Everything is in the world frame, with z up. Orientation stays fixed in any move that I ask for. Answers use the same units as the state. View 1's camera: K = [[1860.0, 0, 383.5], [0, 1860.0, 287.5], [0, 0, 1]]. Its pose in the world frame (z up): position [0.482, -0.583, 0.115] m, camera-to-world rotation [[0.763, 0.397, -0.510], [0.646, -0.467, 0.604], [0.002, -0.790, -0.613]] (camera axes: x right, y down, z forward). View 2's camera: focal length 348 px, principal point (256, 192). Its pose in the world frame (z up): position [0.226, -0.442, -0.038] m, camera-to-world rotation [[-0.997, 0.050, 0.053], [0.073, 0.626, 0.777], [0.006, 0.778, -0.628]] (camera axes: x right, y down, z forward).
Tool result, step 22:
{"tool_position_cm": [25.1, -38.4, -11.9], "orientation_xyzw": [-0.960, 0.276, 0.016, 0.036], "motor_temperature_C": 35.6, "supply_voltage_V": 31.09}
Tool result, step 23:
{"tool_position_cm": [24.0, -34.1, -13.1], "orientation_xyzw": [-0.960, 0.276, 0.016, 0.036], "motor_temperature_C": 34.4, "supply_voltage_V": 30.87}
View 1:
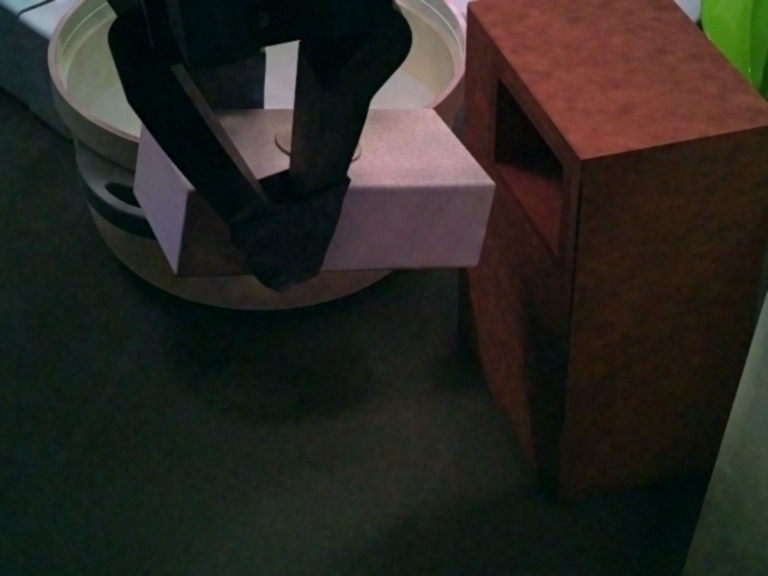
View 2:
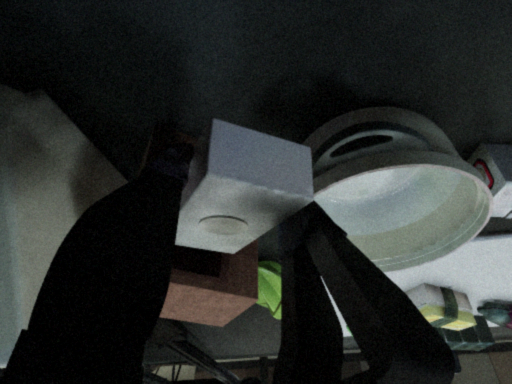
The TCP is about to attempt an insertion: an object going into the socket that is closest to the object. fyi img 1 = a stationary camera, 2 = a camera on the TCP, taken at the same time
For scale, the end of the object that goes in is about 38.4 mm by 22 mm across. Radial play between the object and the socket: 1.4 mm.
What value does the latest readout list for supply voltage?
30.87 V

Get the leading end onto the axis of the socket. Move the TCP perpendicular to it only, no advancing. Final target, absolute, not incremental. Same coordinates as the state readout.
[24.1, -34.2, -12.8]

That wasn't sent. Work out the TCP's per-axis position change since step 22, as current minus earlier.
[-1.1, 4.3, -1.2]

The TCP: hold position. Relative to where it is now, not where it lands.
[0.0, 0.0, 0.0]
